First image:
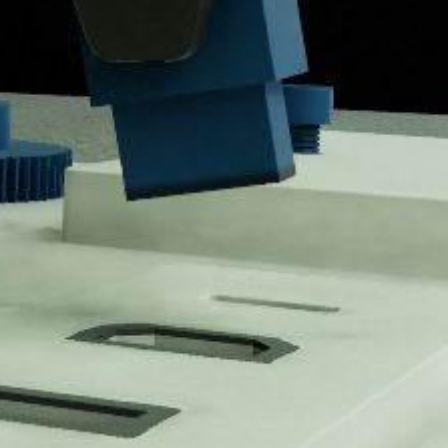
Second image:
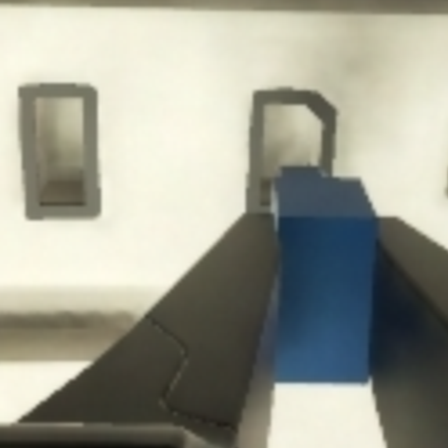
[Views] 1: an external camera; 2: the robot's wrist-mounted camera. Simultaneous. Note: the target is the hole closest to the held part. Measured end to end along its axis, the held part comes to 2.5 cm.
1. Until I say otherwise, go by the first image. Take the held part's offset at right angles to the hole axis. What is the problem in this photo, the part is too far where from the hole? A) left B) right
B
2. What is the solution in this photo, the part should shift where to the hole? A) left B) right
A
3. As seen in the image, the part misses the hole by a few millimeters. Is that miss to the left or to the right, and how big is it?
To the right, 2.4 mm
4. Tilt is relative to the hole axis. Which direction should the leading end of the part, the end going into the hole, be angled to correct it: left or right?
left
